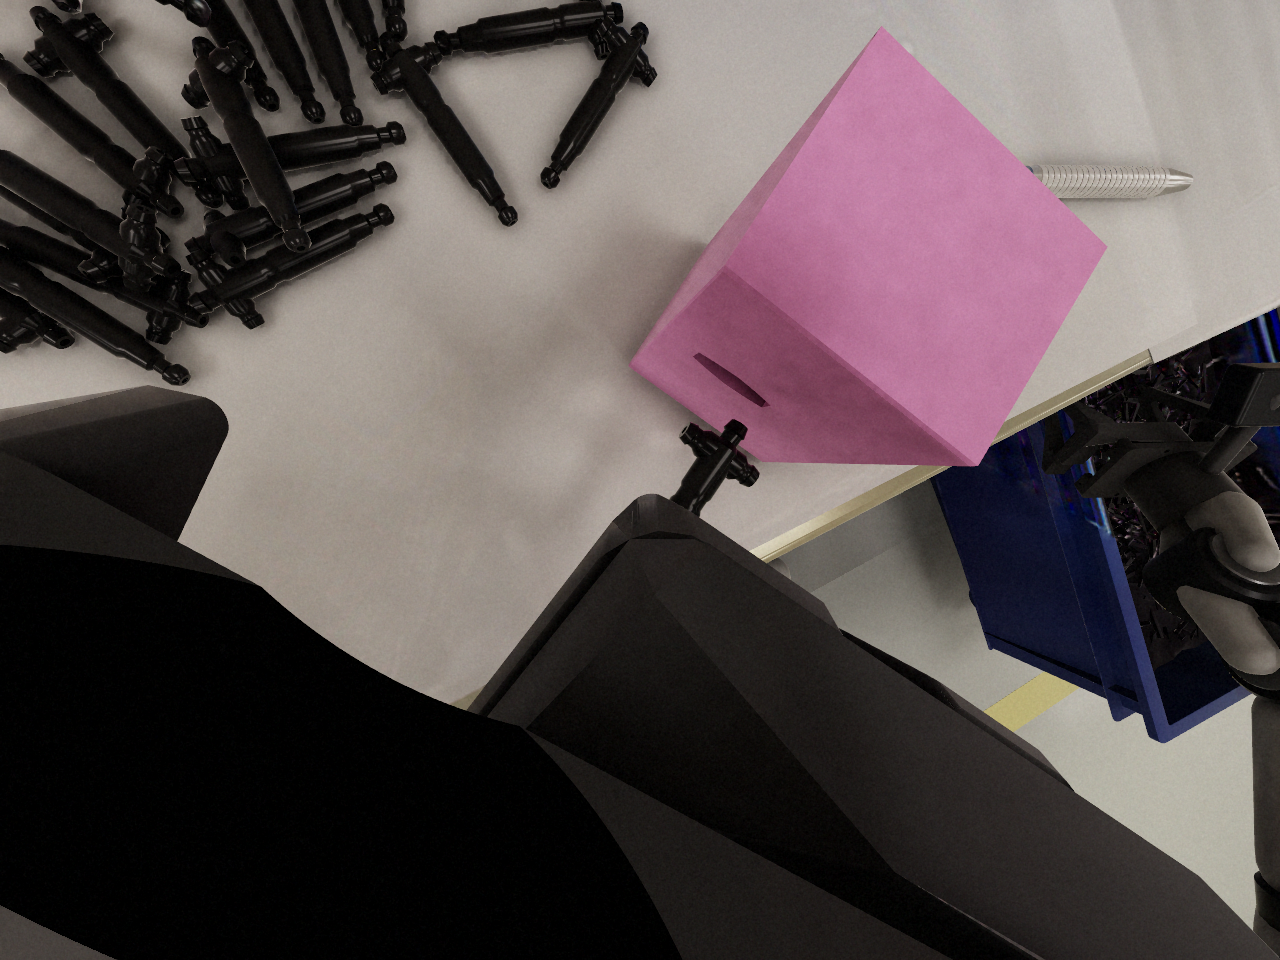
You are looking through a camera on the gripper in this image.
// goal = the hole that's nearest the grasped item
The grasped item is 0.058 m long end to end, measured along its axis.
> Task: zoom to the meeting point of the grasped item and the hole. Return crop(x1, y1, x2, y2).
crop(640, 290, 890, 540)
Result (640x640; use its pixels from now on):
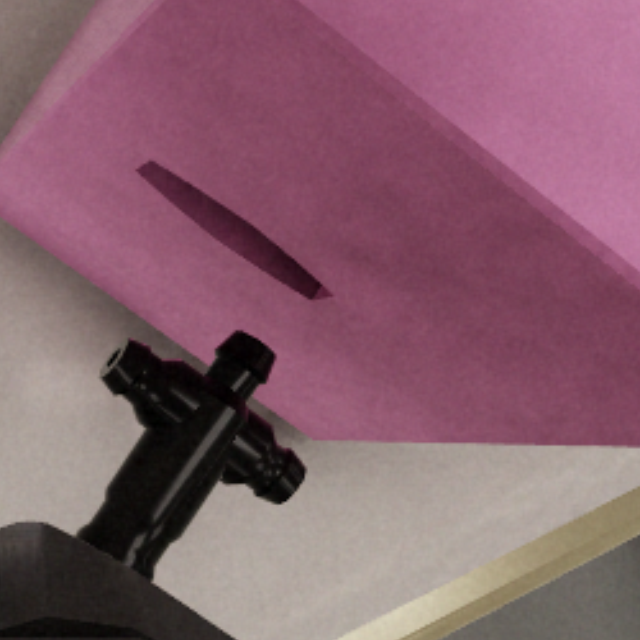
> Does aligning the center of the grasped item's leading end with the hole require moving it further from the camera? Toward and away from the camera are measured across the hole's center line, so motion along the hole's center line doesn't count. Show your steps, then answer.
Leading end at (255, 344), hole at (234, 232)
Gap along the axis ≈ 8.7 mm
Pushed straight in, it lands at (303, 267)
Its miss has a component of 6.4 px nearer to the camera
Scale that way ≈ 3.52 px/mm
Offset = 6.4 / 3.52 = 1.8 mm
=> Yes
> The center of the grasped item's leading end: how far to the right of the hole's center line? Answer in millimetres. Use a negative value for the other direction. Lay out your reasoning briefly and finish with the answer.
Leading end at (255, 344), hole at (234, 232)
Gap along the axis ≈ 8.7 mm
Pushed straight in, it lands at (303, 267)
Its miss has a component of 77.5 px to the right
Scale that way ≈ 10.57 px/mm
Offset = 77.5 / 10.57 = 7.3 mm
=> 7.3
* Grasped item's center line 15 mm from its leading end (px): (166, 477)
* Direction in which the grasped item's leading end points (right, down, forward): [0.56, -0.83, 0.04]
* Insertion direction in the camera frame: [0.54, -0.84, 0.07]
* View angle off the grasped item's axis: 76 degrees
